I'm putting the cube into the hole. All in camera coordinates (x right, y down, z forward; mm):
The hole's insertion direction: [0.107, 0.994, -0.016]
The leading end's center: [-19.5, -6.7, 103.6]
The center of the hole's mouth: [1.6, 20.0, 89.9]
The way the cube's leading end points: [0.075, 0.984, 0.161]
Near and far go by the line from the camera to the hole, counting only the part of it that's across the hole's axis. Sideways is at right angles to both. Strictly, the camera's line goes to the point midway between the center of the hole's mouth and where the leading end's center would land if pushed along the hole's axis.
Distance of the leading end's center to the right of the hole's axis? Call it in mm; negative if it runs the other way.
-16.7
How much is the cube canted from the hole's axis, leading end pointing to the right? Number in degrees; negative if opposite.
-1
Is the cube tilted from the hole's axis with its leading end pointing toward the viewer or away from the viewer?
away
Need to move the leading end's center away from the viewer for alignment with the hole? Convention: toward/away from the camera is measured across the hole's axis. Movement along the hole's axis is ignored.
no
